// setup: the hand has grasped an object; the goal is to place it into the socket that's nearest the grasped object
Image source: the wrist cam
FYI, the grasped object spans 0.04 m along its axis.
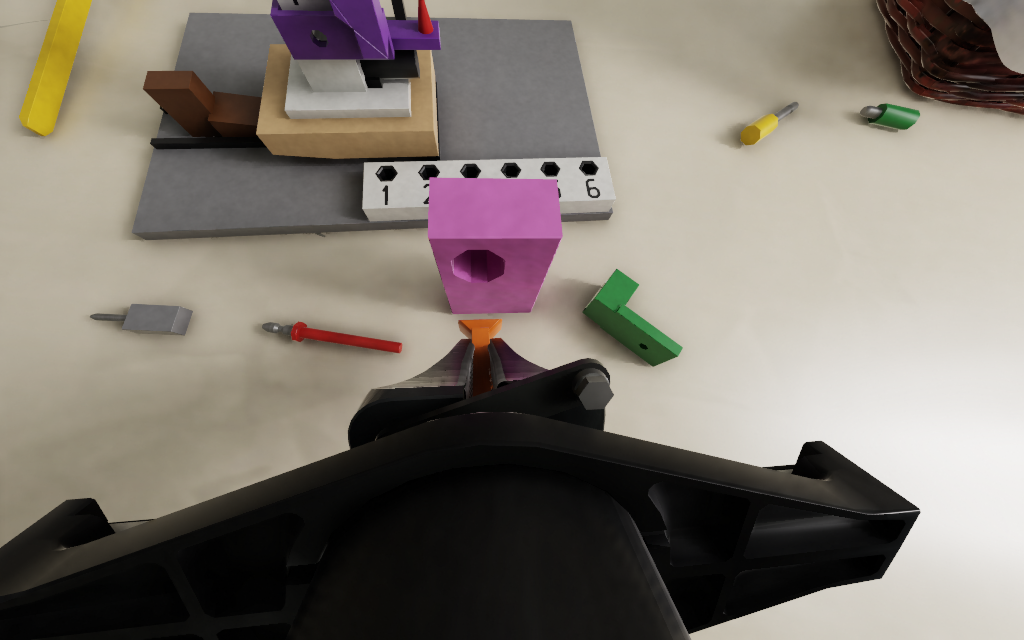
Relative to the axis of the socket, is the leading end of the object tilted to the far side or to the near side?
far side
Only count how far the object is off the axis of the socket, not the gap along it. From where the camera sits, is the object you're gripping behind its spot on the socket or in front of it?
Behind
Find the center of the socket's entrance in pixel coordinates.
(478, 267)
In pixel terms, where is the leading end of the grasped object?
(480, 323)
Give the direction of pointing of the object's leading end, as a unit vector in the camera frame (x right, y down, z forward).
[-0.06, -0.94, 0.33]
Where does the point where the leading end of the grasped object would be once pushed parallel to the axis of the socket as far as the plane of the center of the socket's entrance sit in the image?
(479, 276)
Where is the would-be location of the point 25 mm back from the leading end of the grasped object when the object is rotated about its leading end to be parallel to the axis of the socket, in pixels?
(481, 380)
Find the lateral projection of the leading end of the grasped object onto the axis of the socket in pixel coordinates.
(479, 317)
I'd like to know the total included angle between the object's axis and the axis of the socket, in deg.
3°
